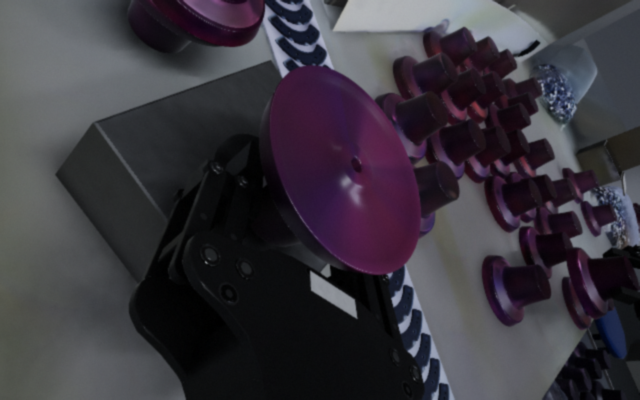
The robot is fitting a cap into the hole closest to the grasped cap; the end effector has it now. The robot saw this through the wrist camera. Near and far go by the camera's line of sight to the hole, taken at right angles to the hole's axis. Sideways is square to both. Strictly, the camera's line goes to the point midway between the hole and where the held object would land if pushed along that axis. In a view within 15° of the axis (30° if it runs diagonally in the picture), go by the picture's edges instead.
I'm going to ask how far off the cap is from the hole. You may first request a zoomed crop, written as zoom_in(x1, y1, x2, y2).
zoom_in(110, 70, 400, 360)
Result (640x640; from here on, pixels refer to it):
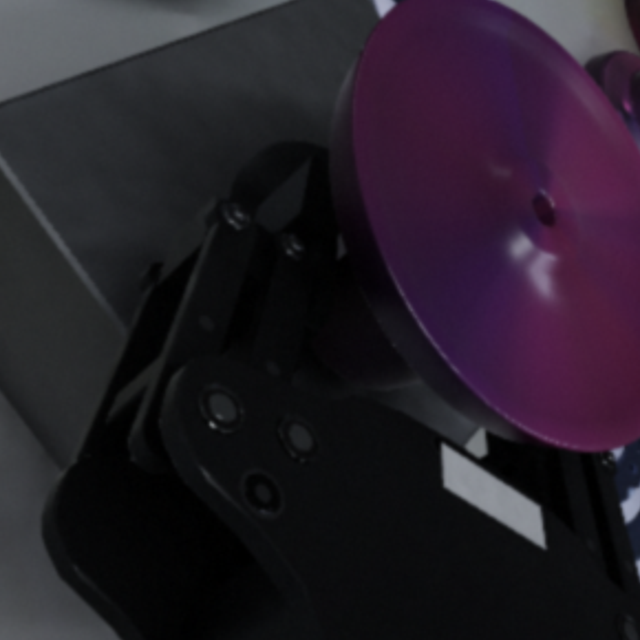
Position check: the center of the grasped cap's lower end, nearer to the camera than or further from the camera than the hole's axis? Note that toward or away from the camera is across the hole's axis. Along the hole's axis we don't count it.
nearer
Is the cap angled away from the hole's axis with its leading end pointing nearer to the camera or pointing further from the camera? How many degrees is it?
nearer, 1°
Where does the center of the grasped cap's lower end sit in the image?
[366, 300]
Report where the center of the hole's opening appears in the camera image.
[324, 239]
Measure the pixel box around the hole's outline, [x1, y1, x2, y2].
[228, 141, 407, 343]
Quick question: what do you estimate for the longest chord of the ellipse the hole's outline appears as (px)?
219 px
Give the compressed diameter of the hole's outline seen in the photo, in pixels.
158 px
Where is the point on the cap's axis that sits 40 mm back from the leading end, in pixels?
[517, 223]
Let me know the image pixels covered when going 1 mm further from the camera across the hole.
3.4
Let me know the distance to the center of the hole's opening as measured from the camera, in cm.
20.1 cm
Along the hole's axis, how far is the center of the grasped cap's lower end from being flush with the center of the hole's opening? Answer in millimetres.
16.0 mm
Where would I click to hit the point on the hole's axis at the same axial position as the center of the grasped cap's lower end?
[370, 211]
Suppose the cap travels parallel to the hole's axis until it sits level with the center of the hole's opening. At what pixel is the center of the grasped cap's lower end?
[318, 325]
